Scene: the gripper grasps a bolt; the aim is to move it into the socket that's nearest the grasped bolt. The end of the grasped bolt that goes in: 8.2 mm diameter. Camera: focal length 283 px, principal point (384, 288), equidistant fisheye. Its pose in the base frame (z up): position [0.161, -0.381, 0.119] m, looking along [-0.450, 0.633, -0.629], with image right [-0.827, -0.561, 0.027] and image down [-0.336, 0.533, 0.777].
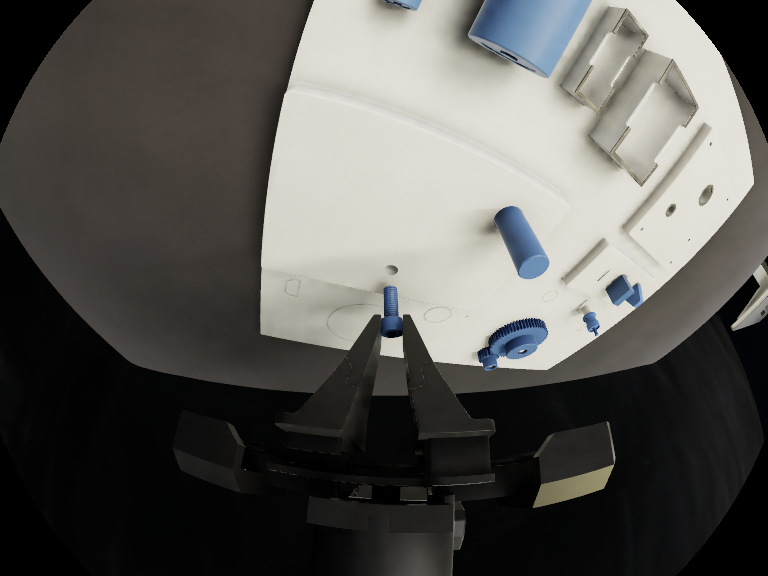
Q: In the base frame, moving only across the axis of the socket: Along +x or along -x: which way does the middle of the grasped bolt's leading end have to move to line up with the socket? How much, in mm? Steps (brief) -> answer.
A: Move right ≈ 0.4 mm, along [-0.80, -0.60, 0.00]
Move to the far side ≈ -7.6 mm, along [-0.60, 0.80, 0.00]
x: 0.4 × -0.8 + -7.6 × -0.6 = 4.2 mm
So: 4.2 mm +x
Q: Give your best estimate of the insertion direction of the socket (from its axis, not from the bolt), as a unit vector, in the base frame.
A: [0.00, 0.00, -1.00]
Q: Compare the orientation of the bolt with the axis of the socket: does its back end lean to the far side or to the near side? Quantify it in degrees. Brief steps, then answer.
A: Leading end at (390, 289)
20 mm back along its center line: (391, 320)
If it were straight, that would be at (391, 317)
The difference has a component of 2.4 px to the far side
At about 0.98 px/mm, that's 2.4 / 0.98 = 2.4 mm
Its back end leans asin(2.4 / 20) = 7° that way, so its leading end points to the near side
So: 7° to the far side
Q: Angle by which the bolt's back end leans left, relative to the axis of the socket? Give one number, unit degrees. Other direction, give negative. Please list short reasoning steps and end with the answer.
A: Leading end at (390, 289)
20 mm back along its center line: (391, 320)
If it were straight, that would be at (391, 317)
The difference has a component of 0.5 px left
At about 1.83 px/mm, that's 0.5 / 1.83 = 0.3 mm
Its back end leans asin(0.3 / 20) = 1° that way, so its leading end points right
So: +1
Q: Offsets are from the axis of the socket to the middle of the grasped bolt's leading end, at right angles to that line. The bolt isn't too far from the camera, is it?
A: Yes, it is.
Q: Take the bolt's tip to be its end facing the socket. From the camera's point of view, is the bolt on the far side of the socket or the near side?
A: The far side
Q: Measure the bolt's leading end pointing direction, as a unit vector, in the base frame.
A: [0.06, -0.11, -0.99]
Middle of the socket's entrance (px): (390, 270)
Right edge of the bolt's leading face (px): (397, 288)
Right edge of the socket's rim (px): (397, 270)
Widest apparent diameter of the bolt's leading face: 14 px
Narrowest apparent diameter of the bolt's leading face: 7 px
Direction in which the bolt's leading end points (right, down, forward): [-0.02, -0.85, 0.53]
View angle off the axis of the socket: 48°
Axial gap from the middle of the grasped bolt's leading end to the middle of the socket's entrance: 7.9 mm
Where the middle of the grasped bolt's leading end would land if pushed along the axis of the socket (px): (389, 279)
